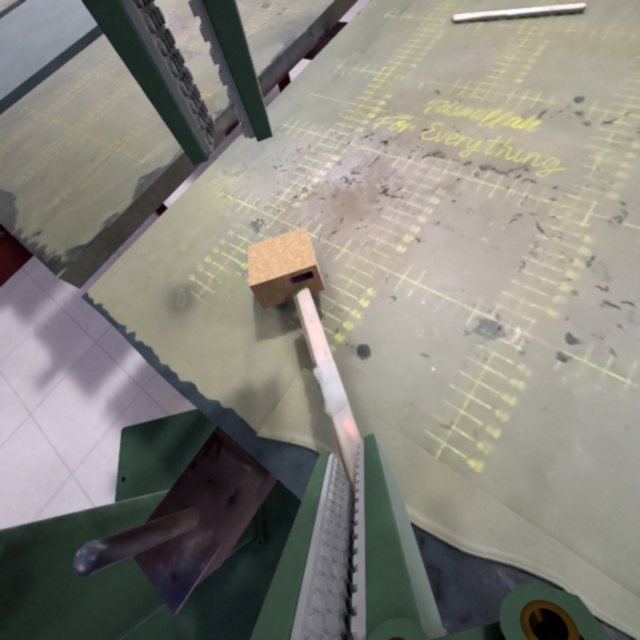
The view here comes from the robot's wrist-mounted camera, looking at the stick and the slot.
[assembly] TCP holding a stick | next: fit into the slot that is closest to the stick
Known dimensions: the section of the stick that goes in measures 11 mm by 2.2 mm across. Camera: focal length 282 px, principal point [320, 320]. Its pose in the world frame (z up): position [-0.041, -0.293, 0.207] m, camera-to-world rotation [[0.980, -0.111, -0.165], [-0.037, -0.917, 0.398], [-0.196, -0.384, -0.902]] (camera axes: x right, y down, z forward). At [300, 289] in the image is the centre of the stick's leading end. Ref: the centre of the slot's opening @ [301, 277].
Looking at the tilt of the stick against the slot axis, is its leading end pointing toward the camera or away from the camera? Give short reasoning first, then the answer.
Leading end at [300, 289]
50 mm back along its center line: [321, 357]
If it were straight, that would be at [313, 356]
The difference has a component of 3.9 px away from the camera
At about 1.06 px/mm, that's 3.9 / 1.06 = 3.7 mm
Its back end leans asin(3.7 / 50) = 4° that way, so its leading end points toward the camera
=> Toward

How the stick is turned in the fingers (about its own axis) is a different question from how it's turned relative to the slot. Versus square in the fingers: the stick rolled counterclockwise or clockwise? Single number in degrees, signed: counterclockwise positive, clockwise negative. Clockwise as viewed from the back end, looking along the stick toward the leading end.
5

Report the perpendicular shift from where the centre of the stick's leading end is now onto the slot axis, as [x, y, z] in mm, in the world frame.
[3.0, 1.8, 4.3]

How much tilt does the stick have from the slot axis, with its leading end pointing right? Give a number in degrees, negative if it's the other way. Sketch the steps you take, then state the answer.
Leading end at [300, 289]
50 mm back along its center line: [321, 357]
If it were straight, that would be at [313, 356]
The difference has a component of 8.3 px right
At about 1.94 px/mm, that's 8.3 / 1.94 = 4.3 mm
Its back end leans asin(4.3 / 50) = 5° that way, so its leading end points left
=> -5

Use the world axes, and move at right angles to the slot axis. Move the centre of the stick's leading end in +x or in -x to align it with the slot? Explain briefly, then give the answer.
Move right ≈ 2.6 mm, along [0.98, 0.16, -0.15]
Move away from the camera ≈ -4.9 mm, along [-0.10, -0.28, -0.95]
x: 2.6 × 0.98 + -4.9 × -0.1 = 3.0 mm
=> +x

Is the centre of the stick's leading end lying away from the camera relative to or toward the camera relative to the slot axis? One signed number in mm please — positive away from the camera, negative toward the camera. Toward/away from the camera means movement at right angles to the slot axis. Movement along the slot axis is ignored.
4.9

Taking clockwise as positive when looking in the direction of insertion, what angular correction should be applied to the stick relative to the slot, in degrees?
14°

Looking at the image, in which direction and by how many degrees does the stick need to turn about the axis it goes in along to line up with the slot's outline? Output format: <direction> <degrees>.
clockwise 14

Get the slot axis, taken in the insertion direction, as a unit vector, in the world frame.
[-0.20, 0.95, -0.26]

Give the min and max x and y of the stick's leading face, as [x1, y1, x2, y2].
[293, 285, 306, 294]

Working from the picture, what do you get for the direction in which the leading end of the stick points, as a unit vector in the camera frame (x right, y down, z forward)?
[-0.27, -0.77, 0.58]

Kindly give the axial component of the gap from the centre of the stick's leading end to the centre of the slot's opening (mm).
5.2 mm

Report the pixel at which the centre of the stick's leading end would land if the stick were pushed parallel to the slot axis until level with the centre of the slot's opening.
[299, 284]

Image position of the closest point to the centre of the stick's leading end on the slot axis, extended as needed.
[303, 283]
